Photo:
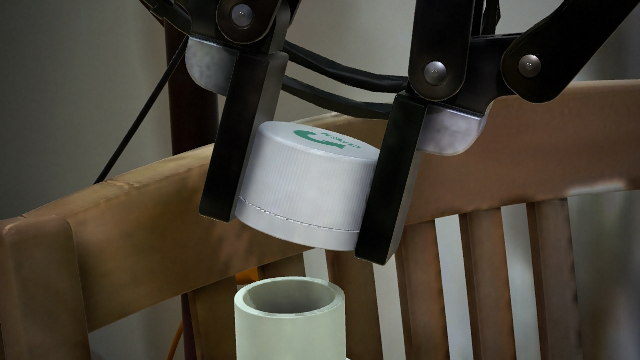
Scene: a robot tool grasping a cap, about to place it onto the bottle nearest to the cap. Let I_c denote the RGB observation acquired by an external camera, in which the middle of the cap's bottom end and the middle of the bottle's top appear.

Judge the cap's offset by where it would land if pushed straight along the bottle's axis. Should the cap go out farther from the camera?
Yes

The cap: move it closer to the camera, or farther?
Farther

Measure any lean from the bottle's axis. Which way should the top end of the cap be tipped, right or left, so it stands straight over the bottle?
It should be tipped left.

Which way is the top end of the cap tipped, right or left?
It's tipped right.

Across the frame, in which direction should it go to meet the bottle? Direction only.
left

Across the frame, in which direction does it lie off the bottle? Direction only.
right

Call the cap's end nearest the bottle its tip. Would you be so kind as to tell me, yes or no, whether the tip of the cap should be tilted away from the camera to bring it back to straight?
Yes

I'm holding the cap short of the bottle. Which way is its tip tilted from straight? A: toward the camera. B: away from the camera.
A
